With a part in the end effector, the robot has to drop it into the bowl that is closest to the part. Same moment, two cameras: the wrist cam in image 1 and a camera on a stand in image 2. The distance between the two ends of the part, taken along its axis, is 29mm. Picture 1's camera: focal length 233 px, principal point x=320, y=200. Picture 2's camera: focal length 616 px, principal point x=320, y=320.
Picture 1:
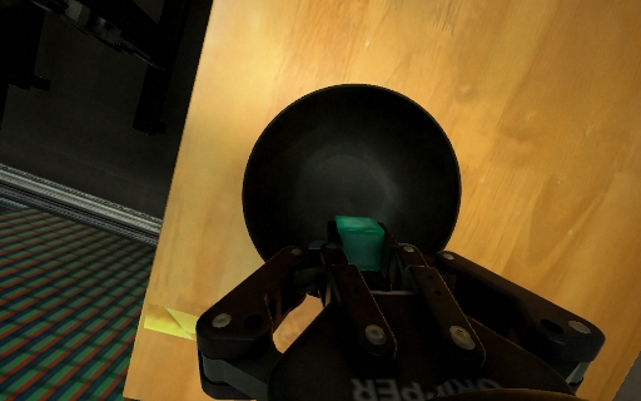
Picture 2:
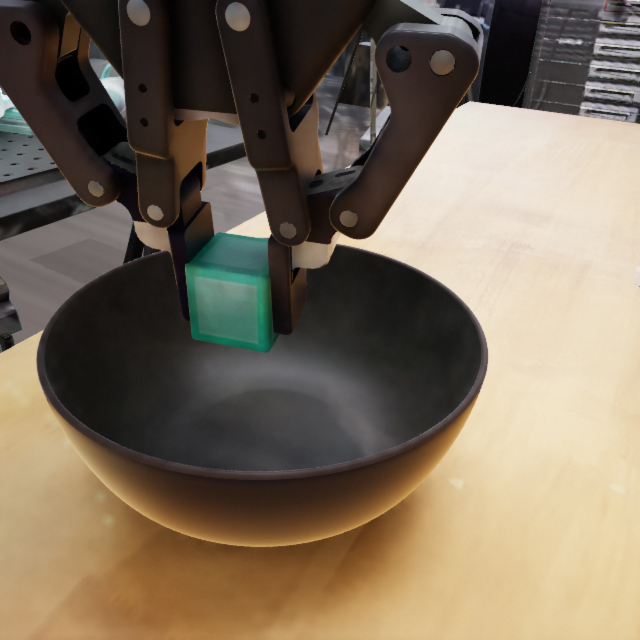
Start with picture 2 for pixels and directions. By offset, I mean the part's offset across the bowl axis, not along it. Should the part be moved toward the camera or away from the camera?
away from the camera
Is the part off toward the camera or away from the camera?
toward the camera
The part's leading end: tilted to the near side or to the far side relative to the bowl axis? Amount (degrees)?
Far side, 2°
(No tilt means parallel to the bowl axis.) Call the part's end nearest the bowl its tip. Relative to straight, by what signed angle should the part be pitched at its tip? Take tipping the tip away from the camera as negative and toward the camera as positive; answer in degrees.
+2°
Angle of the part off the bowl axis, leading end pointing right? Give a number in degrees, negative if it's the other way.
1
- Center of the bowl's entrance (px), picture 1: x=354, y=201
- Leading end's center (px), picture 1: x=351, y=234
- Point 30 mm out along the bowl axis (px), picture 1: x=362, y=209
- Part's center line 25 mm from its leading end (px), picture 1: x=358, y=247
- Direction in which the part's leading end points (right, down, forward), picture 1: [-0.05, -0.20, 0.98]
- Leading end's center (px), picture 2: x=243, y=326
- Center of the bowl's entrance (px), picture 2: x=268, y=320
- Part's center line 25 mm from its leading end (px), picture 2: x=241, y=264
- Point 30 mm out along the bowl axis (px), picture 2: x=268, y=251
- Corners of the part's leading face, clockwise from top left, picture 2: x=221, y=301, x=293, y=313, x=268, y=354, x=190, y=340
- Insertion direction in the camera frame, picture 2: [-0.04, 0.86, 0.50]
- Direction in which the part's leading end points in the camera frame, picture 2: [-0.03, 0.84, 0.54]
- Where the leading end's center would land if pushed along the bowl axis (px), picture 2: x=244, y=350
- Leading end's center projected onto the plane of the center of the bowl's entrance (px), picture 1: x=349, y=230
